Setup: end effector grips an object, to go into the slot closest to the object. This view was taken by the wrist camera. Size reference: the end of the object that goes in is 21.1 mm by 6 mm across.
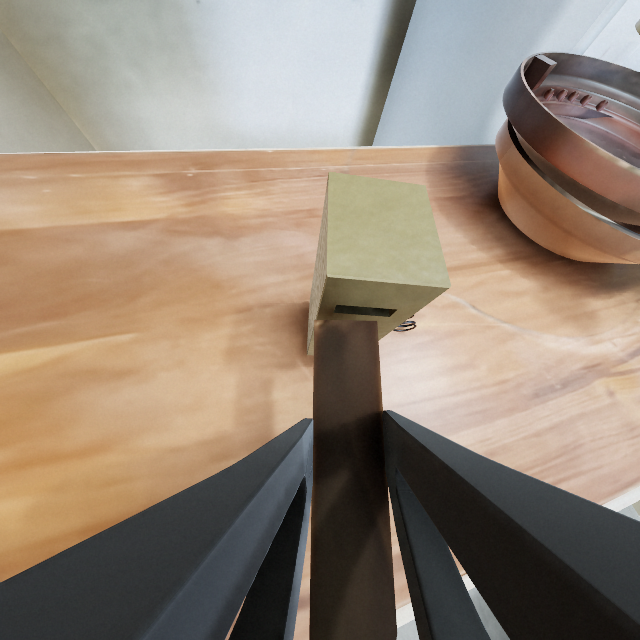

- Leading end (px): (345, 321)
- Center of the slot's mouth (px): (364, 311)
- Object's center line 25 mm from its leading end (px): (346, 397)
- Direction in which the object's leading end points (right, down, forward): [0.01, -0.98, 0.20]
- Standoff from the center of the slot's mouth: 4.6 mm
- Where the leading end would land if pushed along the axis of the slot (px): (344, 309)
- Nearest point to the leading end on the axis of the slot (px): (365, 323)
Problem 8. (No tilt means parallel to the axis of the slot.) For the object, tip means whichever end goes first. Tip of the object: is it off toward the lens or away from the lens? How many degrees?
Toward the lens, 10.9°
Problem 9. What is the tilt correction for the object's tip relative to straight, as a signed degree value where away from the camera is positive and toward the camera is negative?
+10.9°
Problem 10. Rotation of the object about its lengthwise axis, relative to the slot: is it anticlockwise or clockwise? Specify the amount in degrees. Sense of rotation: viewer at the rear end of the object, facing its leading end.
12.3 degrees anticlockwise
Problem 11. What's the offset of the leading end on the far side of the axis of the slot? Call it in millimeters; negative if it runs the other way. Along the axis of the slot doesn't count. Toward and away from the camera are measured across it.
-2.5
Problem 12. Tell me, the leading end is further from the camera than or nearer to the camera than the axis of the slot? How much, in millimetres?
2.5 mm nearer
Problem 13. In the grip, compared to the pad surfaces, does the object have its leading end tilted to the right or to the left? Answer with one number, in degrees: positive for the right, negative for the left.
0.4
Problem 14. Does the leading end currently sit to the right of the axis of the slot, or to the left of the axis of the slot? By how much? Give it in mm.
6.9 mm left
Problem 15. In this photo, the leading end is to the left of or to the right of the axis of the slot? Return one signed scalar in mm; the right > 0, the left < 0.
-6.9
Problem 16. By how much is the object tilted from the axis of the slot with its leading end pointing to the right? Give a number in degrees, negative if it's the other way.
0.7
